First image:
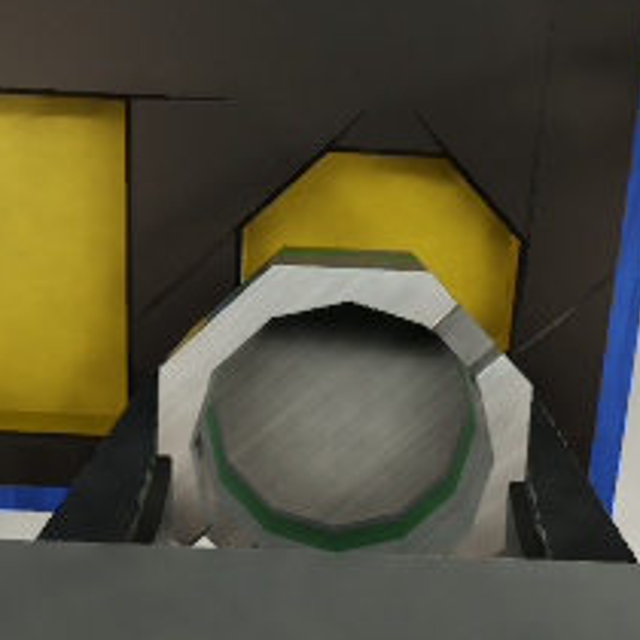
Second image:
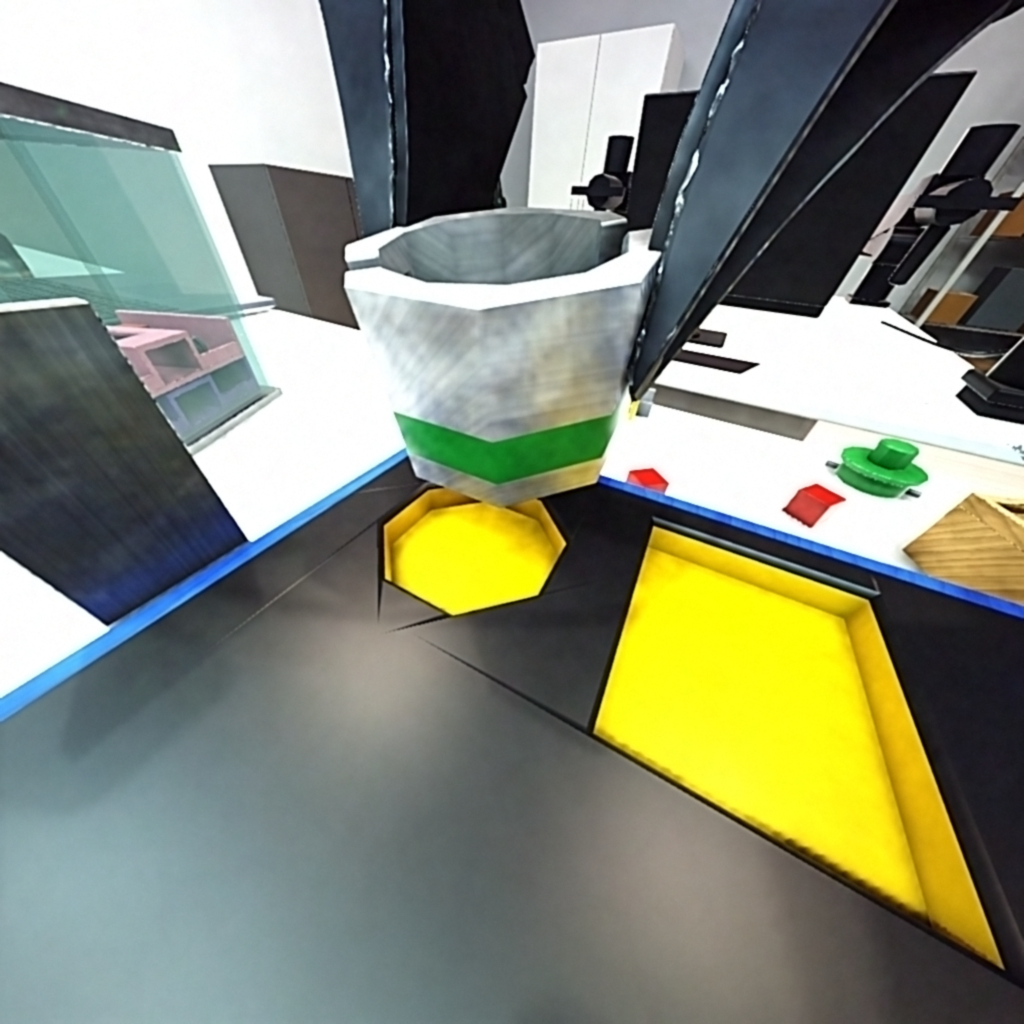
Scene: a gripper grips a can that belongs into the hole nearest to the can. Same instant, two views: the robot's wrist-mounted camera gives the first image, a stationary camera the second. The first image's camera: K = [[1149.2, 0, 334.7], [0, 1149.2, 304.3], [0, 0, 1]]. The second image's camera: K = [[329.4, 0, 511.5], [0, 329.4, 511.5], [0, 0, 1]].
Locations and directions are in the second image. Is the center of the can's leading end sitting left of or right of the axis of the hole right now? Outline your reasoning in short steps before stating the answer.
Leading end at [512, 425], hole at [475, 529]
Gap along the axis ≈ 27.0 mm
Pushed straight in, it lands at [506, 521]
Its miss has a component of 31.8 px right
Scale that way ≈ 3.92 px/mm
Offset = 31.8 / 3.92 = 8.1 mm
=> right

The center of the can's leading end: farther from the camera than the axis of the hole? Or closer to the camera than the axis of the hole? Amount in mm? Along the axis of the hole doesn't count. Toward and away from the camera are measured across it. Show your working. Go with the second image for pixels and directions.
The second image: leading end at [512, 425], hole at [475, 529]
The first image: leading end at [339, 398], hole at [376, 293]
Let g be the gap along the axis, d the offset away from the second image's camera, and s the offset to the right in the second image
s ≈ 8.1 mm
In the second image it looks 21.2 mm out along the axis: 0.72 g + 0.69 d - 0.05 s = 21.2
In the first image it looks 13.9 mm out along the axis: 0.31 g + 0.89 d + 0.34 s = 13.9
Solving: g = 27.0 mm, d = 3.1 mm
=> 3.1 mm farther

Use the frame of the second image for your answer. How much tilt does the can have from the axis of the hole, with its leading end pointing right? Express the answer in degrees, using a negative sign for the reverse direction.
6

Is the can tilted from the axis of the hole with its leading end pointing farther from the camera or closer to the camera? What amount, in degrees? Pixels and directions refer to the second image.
10° farther
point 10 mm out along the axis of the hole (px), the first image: [378, 313]
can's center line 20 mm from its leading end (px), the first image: [341, 432]
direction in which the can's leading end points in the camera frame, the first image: [0.00, -0.12, 0.99]
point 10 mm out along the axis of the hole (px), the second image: [474, 498]
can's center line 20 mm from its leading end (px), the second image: [506, 320]
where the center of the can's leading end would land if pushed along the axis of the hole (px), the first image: [339, 331]
